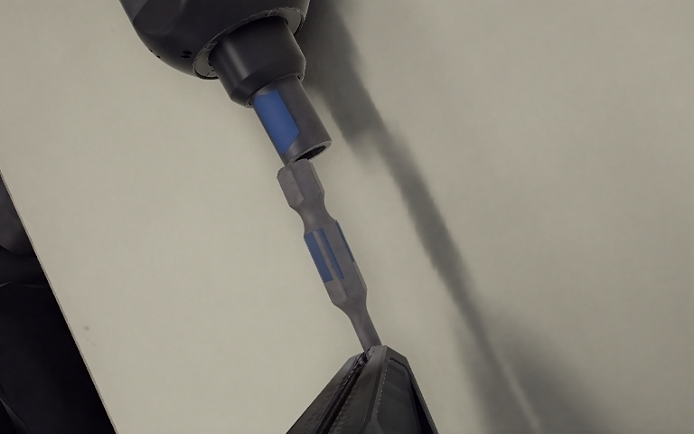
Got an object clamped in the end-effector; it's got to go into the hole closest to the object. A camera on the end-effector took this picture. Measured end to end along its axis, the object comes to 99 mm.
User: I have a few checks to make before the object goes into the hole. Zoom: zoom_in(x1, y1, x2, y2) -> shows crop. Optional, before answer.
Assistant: zoom_in(240, 120, 440, 320)
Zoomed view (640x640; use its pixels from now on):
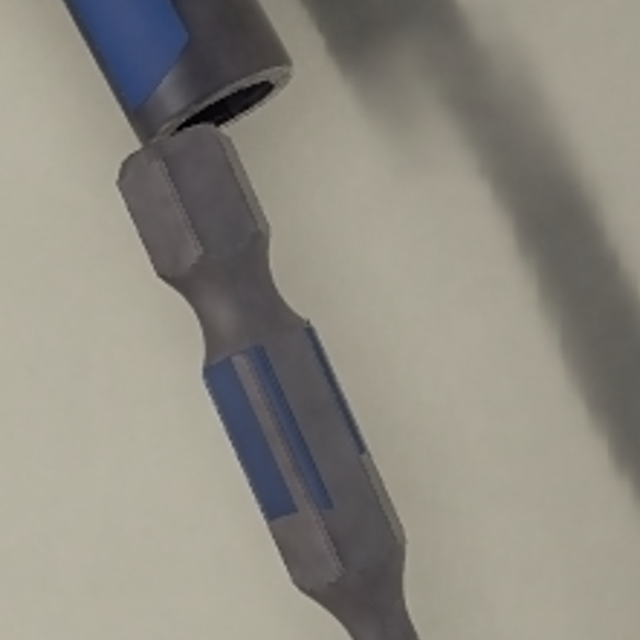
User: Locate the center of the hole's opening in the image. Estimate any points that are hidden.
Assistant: [222, 111]
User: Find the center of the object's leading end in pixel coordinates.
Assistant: [165, 142]
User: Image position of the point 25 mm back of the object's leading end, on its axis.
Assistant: [348, 554]
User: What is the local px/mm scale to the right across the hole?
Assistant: 16.8
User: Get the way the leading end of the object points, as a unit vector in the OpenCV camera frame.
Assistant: [-0.40, -0.91, 0.01]
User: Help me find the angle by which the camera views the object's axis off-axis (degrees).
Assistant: 83.4 deg
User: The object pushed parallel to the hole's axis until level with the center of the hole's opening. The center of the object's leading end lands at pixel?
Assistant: [152, 117]
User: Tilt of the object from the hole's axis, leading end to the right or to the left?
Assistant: right
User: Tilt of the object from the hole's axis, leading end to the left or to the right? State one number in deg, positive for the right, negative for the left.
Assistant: 4.8
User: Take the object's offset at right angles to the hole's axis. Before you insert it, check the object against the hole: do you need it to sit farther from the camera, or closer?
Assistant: Farther
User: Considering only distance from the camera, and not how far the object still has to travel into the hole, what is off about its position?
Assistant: It is too close to the camera
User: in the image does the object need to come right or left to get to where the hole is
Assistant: right
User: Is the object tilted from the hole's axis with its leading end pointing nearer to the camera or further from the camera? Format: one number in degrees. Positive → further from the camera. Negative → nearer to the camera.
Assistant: -4.0
